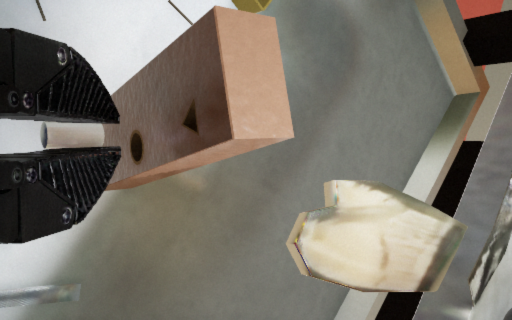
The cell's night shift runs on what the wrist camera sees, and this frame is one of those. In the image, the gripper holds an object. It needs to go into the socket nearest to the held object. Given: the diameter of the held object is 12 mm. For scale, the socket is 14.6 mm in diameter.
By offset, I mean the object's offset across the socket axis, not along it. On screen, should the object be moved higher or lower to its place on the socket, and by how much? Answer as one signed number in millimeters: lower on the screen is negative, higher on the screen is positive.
-6.5 mm
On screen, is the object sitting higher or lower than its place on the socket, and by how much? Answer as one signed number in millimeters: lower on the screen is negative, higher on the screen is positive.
+6.5 mm
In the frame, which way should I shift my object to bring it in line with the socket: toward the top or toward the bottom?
bottom
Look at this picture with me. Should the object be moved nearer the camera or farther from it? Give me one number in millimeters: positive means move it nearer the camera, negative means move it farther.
-2.1 mm
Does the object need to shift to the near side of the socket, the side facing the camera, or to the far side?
far
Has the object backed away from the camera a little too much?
No
